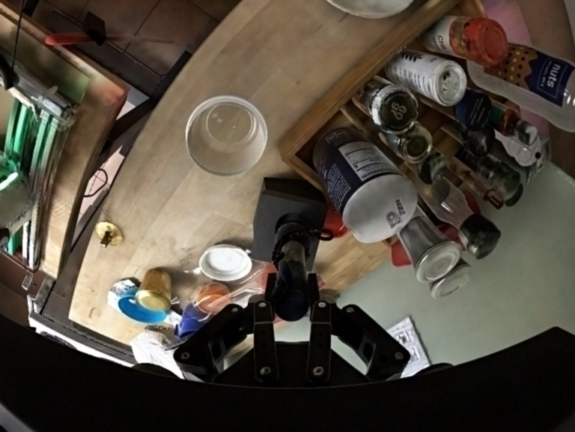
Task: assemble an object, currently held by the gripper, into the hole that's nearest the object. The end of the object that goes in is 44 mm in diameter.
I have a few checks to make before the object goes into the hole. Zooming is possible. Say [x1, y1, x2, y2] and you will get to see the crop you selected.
[220, 190, 350, 320]
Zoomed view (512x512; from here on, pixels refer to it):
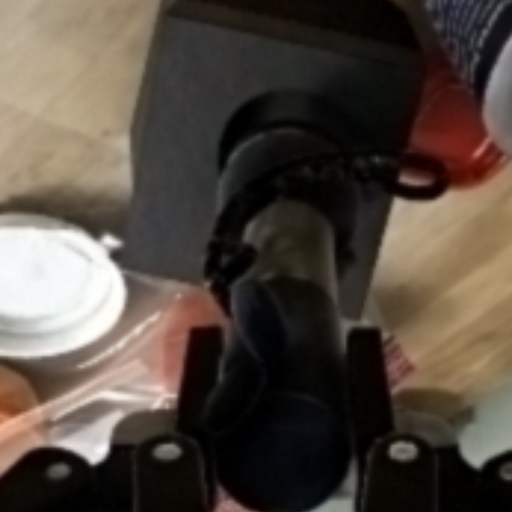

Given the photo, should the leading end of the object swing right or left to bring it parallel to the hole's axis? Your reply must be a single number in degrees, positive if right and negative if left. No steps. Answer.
+3.6

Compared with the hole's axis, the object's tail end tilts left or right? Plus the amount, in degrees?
right, 3.6 degrees

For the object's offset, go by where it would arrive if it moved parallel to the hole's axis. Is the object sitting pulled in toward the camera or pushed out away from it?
Pushed out away from the camera, 3.1 mm.

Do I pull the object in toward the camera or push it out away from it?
Pull it in toward the camera, 3.1 mm.

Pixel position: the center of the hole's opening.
(292, 160)

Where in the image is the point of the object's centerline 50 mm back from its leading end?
(289, 246)

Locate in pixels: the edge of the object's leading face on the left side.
(224, 169)

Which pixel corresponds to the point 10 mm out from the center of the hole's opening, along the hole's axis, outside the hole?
(290, 171)

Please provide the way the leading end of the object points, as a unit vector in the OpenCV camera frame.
[0.03, -0.29, 0.96]

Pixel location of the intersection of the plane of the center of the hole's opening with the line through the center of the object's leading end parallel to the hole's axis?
(292, 169)
